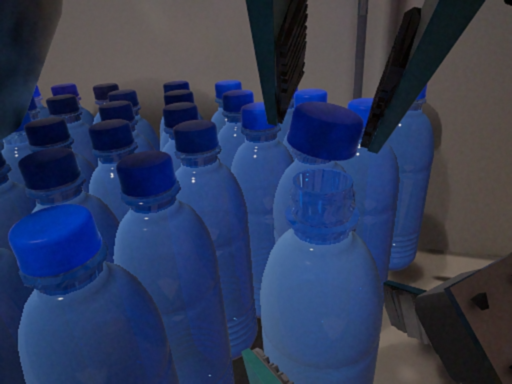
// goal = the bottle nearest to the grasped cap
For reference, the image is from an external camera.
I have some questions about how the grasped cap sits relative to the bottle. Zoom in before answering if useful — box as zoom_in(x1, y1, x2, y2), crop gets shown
zoom_in(260, 70, 390, 200)
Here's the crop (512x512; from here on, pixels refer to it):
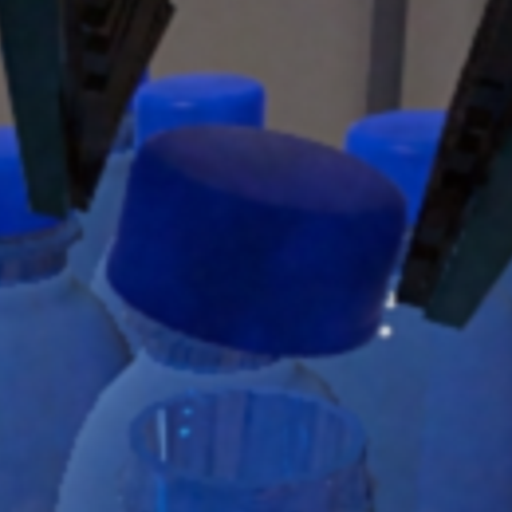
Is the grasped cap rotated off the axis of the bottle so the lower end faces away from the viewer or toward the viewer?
away
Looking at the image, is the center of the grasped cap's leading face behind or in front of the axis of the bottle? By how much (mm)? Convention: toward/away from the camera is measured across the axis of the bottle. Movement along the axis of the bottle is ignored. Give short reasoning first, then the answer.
Lower end at [240, 293], bottle at [245, 432]
Gap along the axis ≈ 11.3 mm
Pushed straight on, it lands at [238, 391]
Its miss has a component of 41.1 px away from the viewer
Scale that way ≈ 3.95 px/mm
Offset = 41.1 / 3.95 = 10.4 mm
Answer: 10.4 mm behind
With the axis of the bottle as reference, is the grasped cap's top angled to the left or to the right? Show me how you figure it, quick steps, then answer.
Lower end at [240, 293]
10 mm back along its center line: [264, 203]
If it were straight, that would be at [242, 200]
The difference has a component of 21.9 px to the right
At about 9.96 px/mm, that's 21.9 / 9.96 = 2.2 mm
Its top leans asin(2.2 / 10) = 13° that way, so its lower end points to the left
Answer: right
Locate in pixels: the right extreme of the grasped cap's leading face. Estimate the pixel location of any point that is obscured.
[378, 321]
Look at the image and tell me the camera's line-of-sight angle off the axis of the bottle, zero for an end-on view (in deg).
64
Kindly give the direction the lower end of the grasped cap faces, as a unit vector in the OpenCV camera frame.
[-0.15, 0.84, 0.52]
